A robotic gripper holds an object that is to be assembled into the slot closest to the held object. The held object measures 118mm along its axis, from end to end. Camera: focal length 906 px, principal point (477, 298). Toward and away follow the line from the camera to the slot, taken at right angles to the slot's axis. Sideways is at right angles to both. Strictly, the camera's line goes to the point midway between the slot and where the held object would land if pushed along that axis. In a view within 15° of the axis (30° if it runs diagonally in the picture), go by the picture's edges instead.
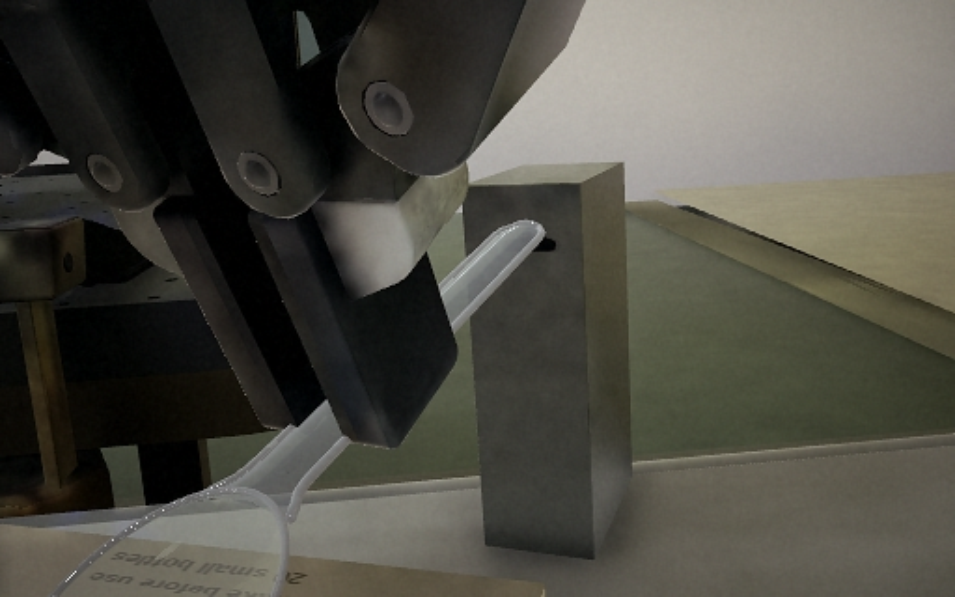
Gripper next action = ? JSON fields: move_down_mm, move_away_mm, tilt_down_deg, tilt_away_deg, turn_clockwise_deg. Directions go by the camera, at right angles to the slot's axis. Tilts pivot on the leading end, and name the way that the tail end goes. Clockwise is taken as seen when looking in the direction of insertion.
{"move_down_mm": 3.6, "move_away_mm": 5.0, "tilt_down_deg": -10, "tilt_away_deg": -17, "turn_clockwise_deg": 0}
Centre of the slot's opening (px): (528, 244)
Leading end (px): (528, 223)
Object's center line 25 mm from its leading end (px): (465, 287)
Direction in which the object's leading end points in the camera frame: [0.47, -0.49, 0.73]
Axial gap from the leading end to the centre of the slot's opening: 8.7 mm
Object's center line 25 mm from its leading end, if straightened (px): (484, 247)
